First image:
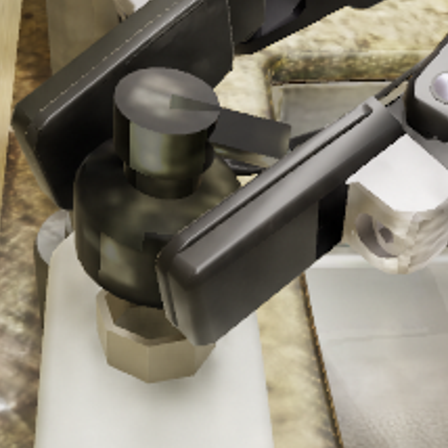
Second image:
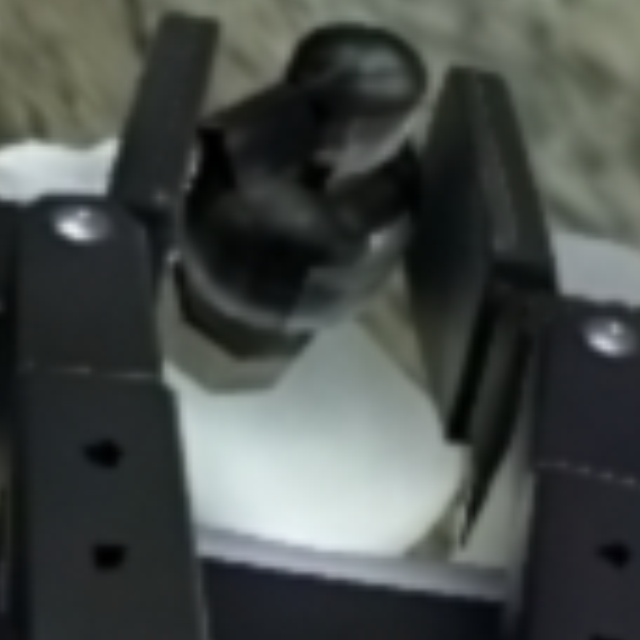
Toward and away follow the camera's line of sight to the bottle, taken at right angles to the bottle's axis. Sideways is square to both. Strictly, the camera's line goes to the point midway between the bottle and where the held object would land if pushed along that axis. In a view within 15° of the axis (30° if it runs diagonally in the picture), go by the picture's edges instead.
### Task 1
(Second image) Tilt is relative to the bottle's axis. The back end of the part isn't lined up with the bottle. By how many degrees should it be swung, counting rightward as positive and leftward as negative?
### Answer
+7.3°
